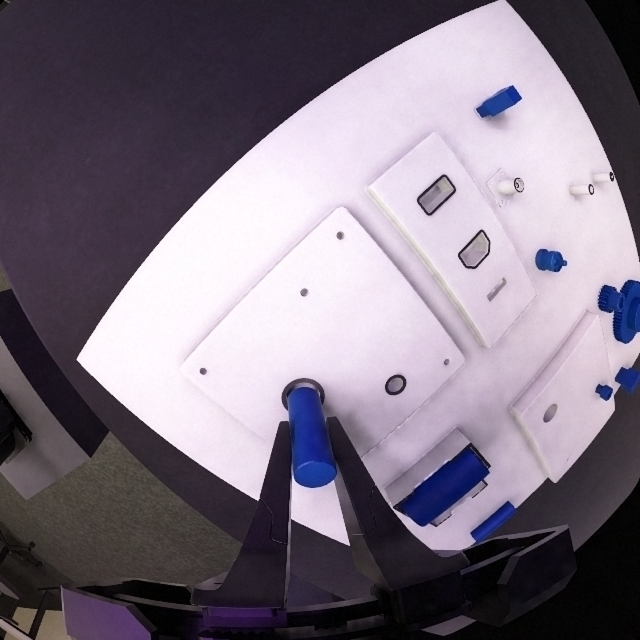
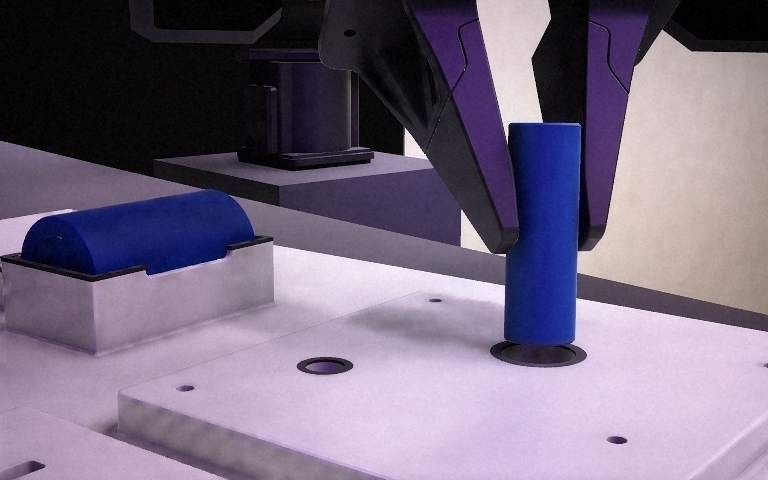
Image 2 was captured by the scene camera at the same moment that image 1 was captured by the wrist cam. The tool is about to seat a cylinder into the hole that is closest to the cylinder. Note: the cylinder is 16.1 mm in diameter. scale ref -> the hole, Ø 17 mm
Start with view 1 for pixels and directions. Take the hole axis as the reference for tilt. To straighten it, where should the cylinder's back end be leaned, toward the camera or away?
It should be leaned toward the camera.
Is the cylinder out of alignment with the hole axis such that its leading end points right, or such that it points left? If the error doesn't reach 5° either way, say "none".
none
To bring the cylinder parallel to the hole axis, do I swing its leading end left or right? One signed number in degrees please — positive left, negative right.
2
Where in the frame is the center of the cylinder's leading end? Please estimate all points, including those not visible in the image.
(303, 399)
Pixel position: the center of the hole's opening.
(303, 397)
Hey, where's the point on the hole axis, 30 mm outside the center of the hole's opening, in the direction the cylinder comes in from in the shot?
(310, 431)
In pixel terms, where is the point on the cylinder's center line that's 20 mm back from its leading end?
(307, 425)
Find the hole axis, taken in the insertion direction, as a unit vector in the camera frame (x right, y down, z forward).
[-0.15, -0.26, 0.95]
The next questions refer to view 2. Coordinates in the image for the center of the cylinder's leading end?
(539, 340)
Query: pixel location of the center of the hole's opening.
(538, 352)
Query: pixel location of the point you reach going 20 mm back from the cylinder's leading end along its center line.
(541, 252)
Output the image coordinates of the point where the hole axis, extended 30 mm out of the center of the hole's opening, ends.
(542, 223)
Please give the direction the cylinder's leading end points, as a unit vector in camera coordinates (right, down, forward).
[-0.01, 1.00, 0.09]
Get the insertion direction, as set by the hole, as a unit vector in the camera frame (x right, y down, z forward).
[-0.01, 0.98, 0.20]
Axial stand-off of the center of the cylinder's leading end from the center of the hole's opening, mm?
3.1 mm
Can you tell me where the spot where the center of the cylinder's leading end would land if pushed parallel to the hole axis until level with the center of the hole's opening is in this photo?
(538, 352)
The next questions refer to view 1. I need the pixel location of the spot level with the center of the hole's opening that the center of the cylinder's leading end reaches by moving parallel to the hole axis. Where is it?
(303, 396)
